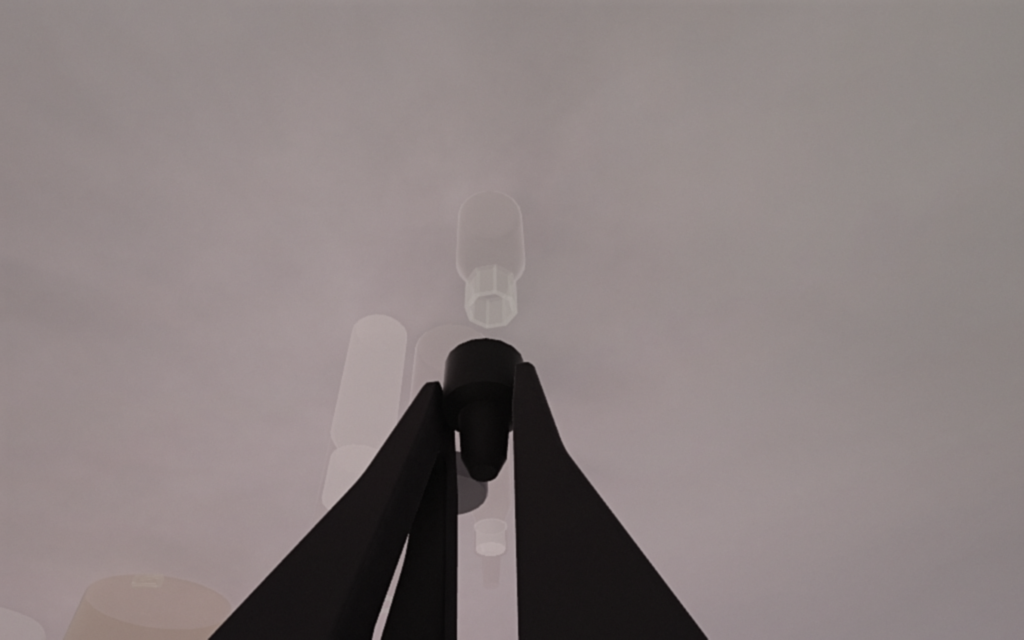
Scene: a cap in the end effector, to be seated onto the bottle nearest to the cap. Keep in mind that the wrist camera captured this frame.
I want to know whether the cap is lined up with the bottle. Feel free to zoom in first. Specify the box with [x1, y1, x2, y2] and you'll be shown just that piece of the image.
[290, 190, 650, 550]
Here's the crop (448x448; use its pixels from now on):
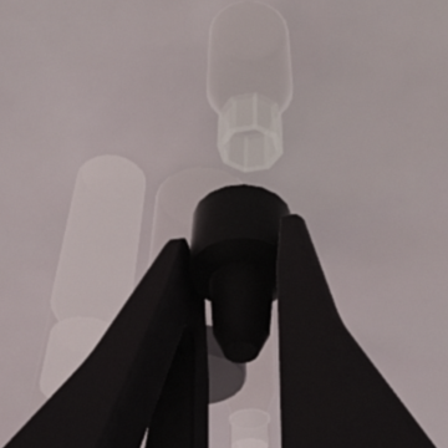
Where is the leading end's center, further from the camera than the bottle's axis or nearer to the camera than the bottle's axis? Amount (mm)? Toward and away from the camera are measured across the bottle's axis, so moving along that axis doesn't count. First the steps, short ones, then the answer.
Leading end at [242, 220], bottle at [249, 149]
Gap along the axis ≈ 24.4 mm
Pushed straight on, it lands at [242, 132]
Its miss has a component of 16.8 px nearer to the camera
Scale that way ≈ 3.53 px/mm
Offset = 16.8 / 3.53 = 4.8 mm
Answer: 4.8 mm nearer
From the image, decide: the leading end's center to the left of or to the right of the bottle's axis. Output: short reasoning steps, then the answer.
Leading end at [242, 220], bottle at [249, 149]
Gap along the axis ≈ 24.4 mm
Pushed straight on, it lands at [242, 132]
Its miss has a component of 7.8 px to the left
Scale that way ≈ 4.77 px/mm
Offset = 7.8 / 4.77 = 1.6 mm
Answer: Left
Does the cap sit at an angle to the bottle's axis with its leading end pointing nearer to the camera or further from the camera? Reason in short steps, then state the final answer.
Leading end at [242, 220]
20 mm back along its center line: [240, 306]
If it were straight, that would be at [242, 310]
The difference has a component of 3.6 px nearer to the camera
At about 3.56 px/mm, that's 3.6 / 3.56 = 1.0 mm
Its rear end leans asin(1.0 / 20) = 3° that way, so its leading end points further from the camera
Answer: Further
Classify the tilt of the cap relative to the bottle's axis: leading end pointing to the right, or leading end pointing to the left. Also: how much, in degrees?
1 degree right
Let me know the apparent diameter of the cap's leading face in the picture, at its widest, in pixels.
99
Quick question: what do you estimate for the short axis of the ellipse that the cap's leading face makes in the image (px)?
69
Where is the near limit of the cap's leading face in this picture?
[241, 183]
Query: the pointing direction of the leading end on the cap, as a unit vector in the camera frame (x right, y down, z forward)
[-0.01, -0.66, 0.76]
